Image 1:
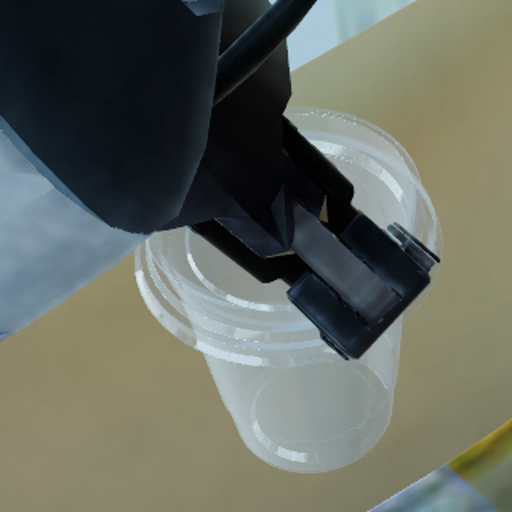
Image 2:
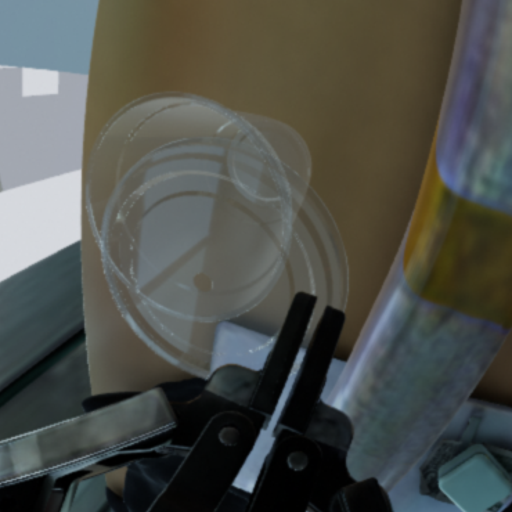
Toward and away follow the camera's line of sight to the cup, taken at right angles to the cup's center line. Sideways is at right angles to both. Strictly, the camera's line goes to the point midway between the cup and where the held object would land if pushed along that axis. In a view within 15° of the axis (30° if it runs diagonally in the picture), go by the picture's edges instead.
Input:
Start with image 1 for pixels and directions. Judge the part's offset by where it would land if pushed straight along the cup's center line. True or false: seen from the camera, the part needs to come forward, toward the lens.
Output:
False

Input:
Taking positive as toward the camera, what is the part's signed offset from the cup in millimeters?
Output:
+26 mm

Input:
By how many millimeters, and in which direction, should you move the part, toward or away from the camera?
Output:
26 mm away from the camera

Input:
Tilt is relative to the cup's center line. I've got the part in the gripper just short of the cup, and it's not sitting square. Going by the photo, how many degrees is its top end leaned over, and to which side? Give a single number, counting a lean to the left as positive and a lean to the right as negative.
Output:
-2°
